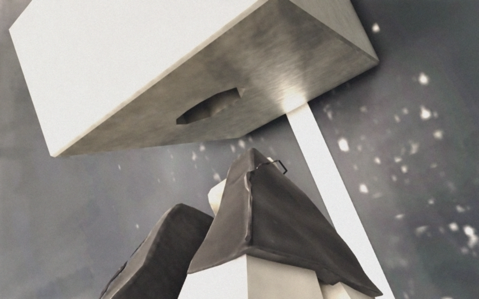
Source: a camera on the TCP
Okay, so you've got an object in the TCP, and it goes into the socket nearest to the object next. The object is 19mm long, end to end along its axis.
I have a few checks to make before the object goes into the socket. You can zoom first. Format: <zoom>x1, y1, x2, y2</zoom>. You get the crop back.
<zoom>140, 60, 310, 230</zoom>
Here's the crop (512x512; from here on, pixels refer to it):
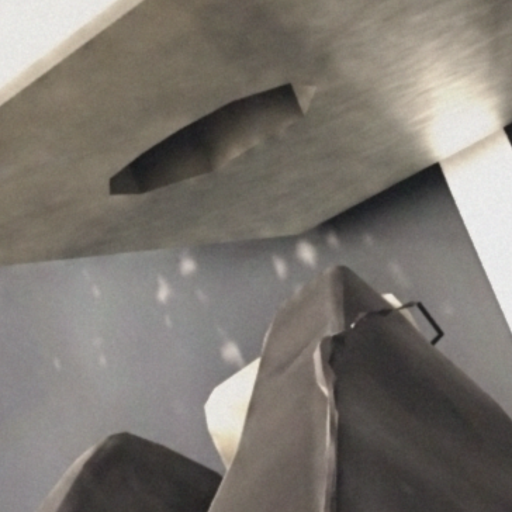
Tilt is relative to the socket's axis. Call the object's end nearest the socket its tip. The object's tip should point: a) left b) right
b
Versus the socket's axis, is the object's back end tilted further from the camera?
No
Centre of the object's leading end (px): [292, 343]
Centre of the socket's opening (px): [212, 142]
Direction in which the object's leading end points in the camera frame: [-0.44, -0.85, 0.28]
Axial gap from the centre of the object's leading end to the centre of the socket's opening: 16.0 mm
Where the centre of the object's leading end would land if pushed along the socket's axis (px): [211, 143]
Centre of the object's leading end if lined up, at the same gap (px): [293, 343]
